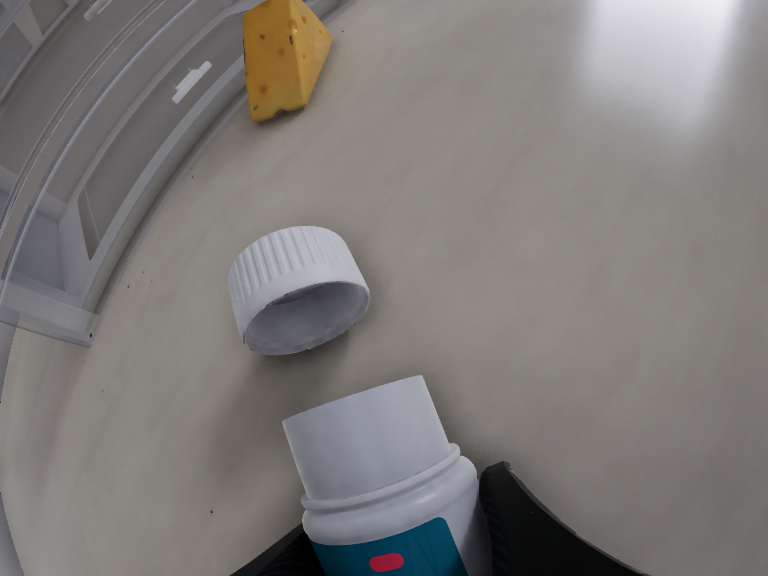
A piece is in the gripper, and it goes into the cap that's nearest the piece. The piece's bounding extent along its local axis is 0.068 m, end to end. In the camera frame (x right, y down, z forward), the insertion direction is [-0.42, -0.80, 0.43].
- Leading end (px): (353,401)
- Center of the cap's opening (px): (308,322)
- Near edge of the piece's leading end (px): (351,395)
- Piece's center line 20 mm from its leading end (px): (386,490)
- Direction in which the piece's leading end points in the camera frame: [-0.34, -0.87, 0.35]
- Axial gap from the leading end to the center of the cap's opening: 24.7 mm
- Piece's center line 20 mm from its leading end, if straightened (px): (394,488)
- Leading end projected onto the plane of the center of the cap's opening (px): (311,303)
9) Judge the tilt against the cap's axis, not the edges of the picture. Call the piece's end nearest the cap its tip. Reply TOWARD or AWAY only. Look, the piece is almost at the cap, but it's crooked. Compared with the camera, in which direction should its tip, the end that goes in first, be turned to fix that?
AWAY
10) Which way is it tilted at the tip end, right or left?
right
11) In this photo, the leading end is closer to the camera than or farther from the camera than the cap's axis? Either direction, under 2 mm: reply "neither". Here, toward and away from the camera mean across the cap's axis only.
Closer
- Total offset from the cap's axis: 9.1 mm
